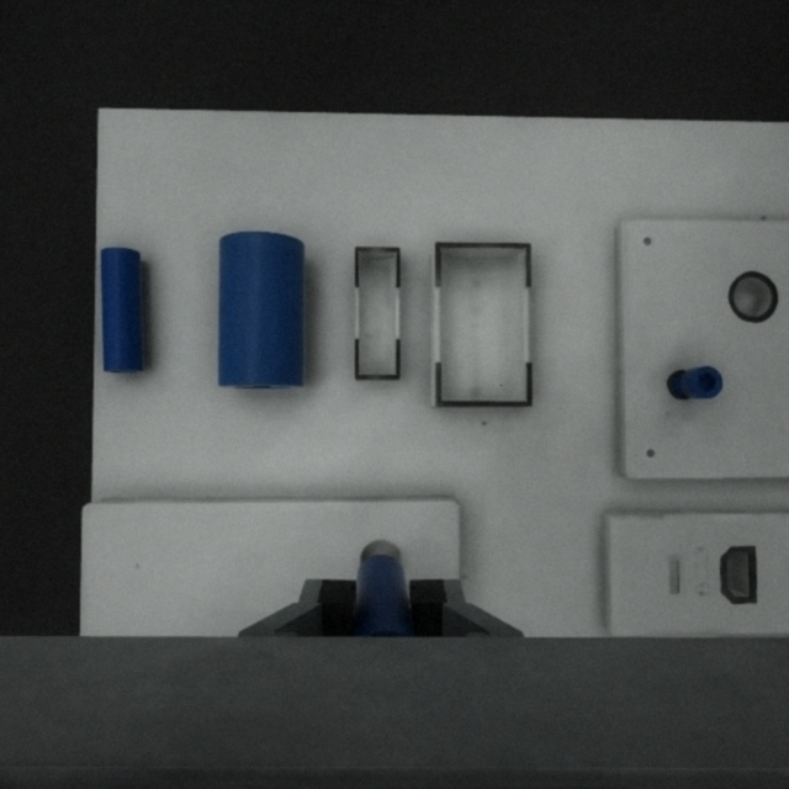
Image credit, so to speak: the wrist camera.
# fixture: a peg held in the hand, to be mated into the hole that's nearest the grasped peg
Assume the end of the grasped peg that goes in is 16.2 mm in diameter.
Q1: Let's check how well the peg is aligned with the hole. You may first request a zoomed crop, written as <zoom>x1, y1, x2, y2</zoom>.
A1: <zoom>260, 470, 470, 680</zoom>
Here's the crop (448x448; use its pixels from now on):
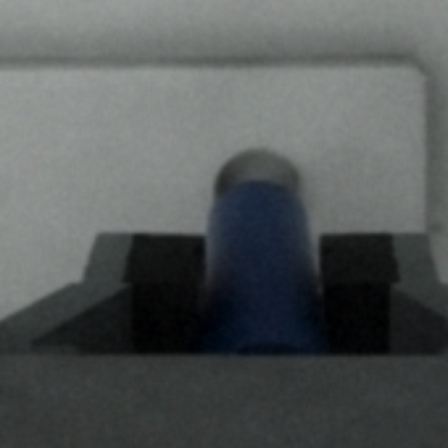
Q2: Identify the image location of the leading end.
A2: [258, 228]
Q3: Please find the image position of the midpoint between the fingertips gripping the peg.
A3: [262, 278]
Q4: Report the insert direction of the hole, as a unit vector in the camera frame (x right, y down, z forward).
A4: [-0.04, 0.03, 1.00]
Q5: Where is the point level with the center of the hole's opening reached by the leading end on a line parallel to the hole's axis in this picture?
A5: [253, 168]
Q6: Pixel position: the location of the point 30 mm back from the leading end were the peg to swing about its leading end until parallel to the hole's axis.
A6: [262, 291]
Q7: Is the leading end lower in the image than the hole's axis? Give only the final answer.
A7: No
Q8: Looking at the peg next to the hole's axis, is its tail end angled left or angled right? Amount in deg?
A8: 0°
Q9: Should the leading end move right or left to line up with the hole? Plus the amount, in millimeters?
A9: Right, 0.9 mm
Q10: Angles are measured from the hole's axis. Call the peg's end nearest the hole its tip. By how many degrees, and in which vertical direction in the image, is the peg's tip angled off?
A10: 9° up
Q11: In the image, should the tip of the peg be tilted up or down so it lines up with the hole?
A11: down
